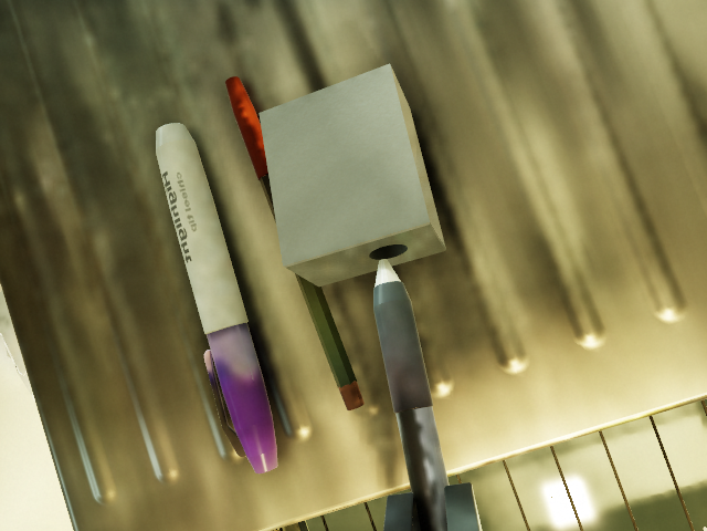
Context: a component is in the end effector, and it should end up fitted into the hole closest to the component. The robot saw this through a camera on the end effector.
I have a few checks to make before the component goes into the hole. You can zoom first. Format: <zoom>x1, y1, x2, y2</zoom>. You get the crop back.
<zoom>290, 200, 460, 370</zoom>
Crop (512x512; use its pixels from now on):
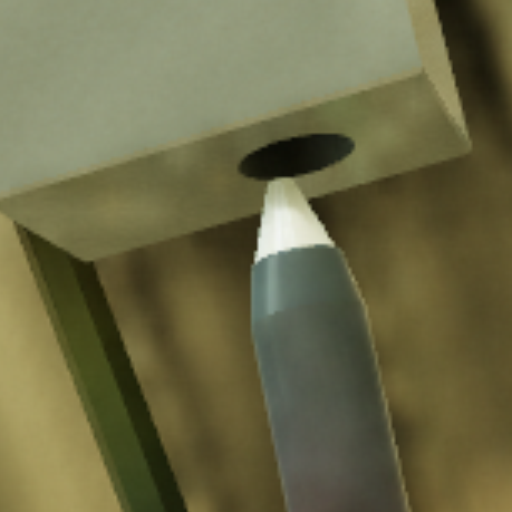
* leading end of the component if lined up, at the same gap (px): (304, 192)
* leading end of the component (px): (279, 180)
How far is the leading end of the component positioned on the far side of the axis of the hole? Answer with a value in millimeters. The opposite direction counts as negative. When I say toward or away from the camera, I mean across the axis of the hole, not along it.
-5.4
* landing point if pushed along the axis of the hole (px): (271, 144)
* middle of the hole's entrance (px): (296, 157)
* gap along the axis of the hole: 3.9 mm
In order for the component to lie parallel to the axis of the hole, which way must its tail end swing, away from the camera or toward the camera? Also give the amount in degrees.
toward, 1.0 degrees
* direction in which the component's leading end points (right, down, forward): [-0.18, -0.94, 0.30]
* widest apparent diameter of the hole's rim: 119 px
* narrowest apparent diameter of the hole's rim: 39 px
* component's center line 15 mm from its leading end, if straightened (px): (311, 326)
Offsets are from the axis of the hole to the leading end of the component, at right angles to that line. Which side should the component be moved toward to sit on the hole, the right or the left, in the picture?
right
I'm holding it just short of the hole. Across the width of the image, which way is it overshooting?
To the left.
